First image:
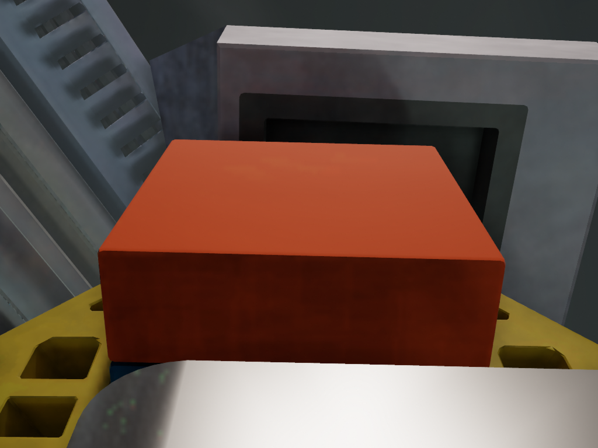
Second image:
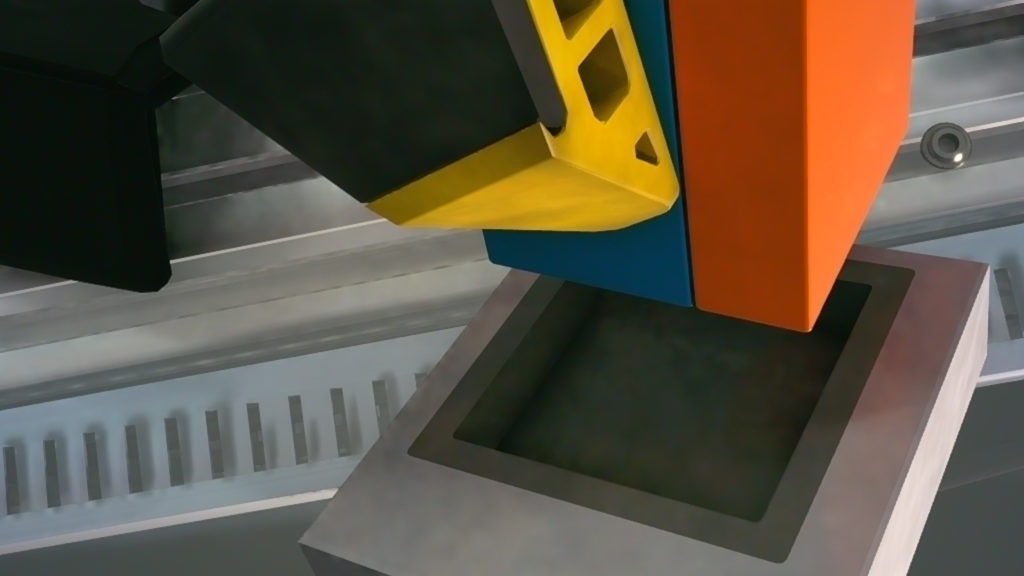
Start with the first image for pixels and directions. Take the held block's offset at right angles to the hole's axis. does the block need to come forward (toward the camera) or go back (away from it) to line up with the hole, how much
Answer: back, 5.4 mm
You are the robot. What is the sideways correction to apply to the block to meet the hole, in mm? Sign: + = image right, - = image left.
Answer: +17.9 mm
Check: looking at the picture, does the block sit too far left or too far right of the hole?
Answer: Too far left
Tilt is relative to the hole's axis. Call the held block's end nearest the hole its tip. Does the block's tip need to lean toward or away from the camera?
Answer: It needs to lean toward the camera.
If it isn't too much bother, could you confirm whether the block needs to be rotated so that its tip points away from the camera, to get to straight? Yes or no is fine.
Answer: No
